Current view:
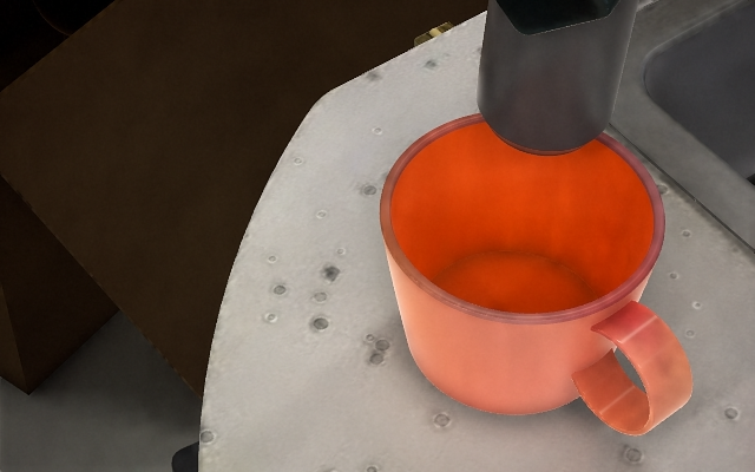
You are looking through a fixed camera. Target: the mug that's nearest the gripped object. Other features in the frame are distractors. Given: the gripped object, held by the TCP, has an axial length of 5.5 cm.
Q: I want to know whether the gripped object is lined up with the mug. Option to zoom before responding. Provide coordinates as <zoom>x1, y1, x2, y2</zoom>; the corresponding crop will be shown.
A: <zoom>295, 0, 755, 460</zoom>
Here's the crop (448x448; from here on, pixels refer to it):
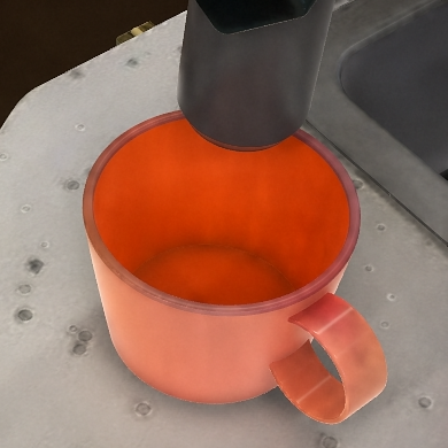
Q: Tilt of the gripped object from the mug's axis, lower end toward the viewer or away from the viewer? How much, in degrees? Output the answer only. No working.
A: 2 deg away
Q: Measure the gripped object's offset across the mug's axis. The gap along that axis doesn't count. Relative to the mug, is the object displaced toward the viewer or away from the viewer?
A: Away from the viewer
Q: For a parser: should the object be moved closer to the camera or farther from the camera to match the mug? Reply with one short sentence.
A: It should be moved closer to the camera.
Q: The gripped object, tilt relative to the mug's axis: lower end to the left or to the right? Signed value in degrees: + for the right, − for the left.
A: -3
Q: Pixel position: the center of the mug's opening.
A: [221, 203]
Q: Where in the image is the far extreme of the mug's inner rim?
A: [230, 113]
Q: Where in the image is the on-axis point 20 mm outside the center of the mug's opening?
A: [228, 136]
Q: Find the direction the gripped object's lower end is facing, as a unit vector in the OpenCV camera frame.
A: [-0.06, 0.62, 0.78]
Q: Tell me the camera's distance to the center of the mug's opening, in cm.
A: 35.6 cm
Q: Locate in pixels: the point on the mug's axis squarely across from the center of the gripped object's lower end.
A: [223, 184]
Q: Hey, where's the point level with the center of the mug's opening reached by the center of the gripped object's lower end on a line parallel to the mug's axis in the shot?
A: [238, 129]
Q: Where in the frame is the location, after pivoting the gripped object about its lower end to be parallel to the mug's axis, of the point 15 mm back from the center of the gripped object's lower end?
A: [246, 57]
